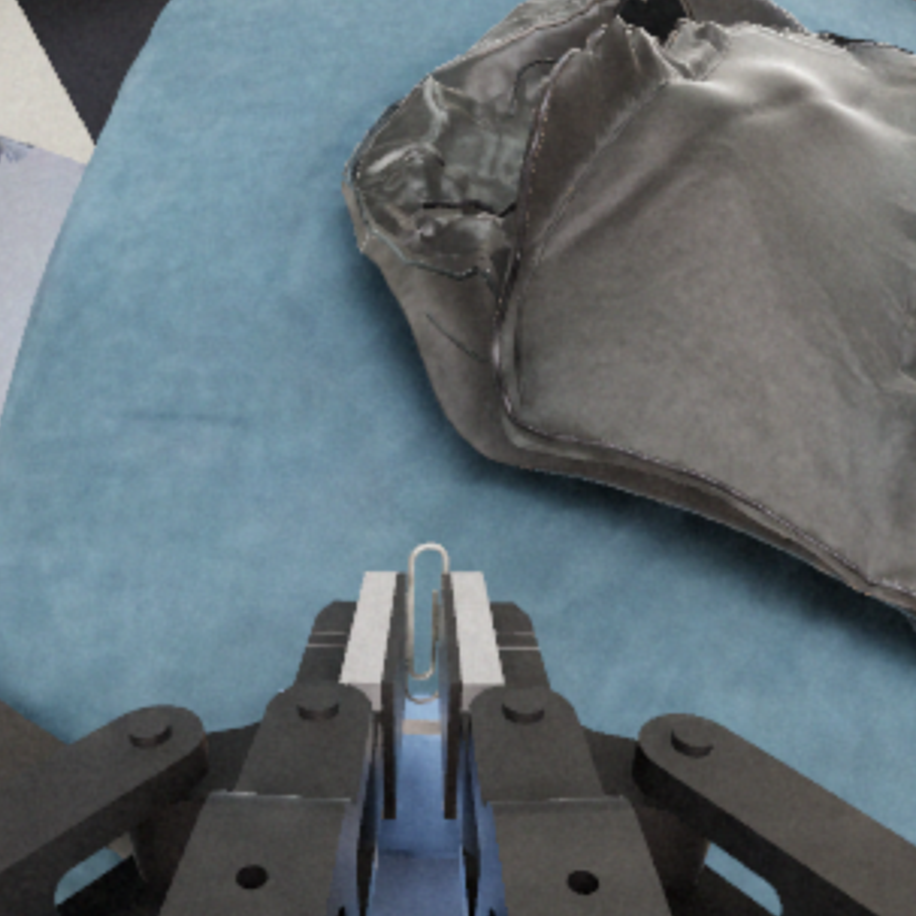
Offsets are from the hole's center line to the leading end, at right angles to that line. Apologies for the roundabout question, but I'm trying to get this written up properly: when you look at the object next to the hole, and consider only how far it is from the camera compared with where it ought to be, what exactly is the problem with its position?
It's too close to the camera

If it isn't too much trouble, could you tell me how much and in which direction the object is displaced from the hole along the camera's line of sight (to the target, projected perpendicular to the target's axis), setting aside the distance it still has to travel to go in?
8 mm toward the camera

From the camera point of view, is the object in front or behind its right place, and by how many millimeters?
In front, 8 mm
